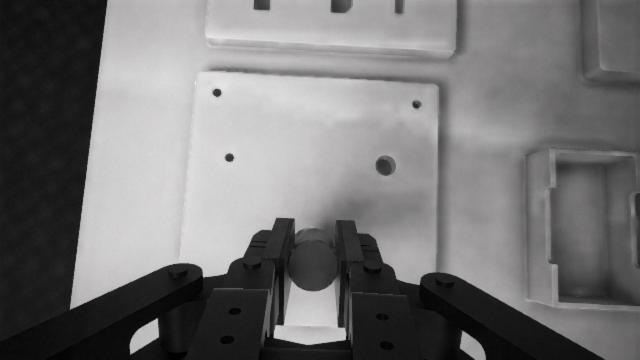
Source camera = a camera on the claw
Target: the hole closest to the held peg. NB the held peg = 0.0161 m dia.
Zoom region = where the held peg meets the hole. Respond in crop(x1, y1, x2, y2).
crop(260, 200, 360, 300)
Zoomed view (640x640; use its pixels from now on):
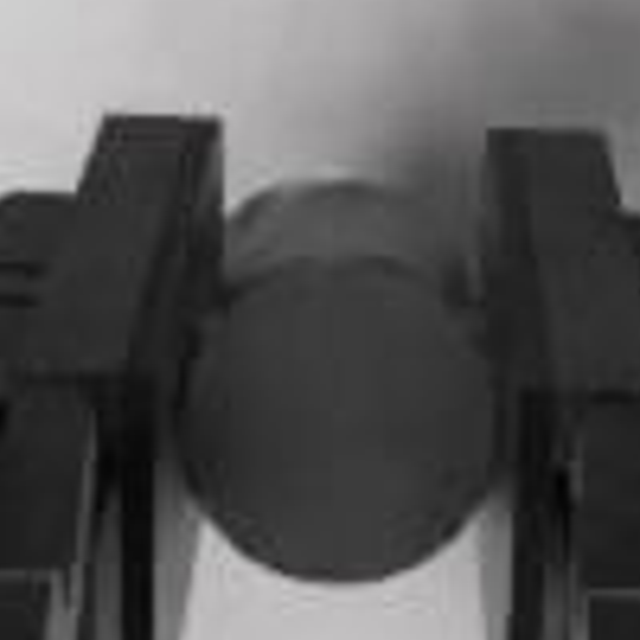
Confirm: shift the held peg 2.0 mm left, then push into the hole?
Not yet. Tilt the held peg's back end 5° up in the image, pivoting on its leading end. Then make that move, and slide it straight in.
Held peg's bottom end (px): (349,301)
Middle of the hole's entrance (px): (318,302)
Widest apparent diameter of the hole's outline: 258 px
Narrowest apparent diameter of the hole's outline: 253 px
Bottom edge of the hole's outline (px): (318,433)
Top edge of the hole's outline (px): (319,173)
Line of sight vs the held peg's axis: 7°
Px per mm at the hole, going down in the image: 15.0
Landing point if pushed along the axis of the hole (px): (348,300)
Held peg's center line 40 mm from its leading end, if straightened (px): (357,326)
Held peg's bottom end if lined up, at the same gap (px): (318,304)
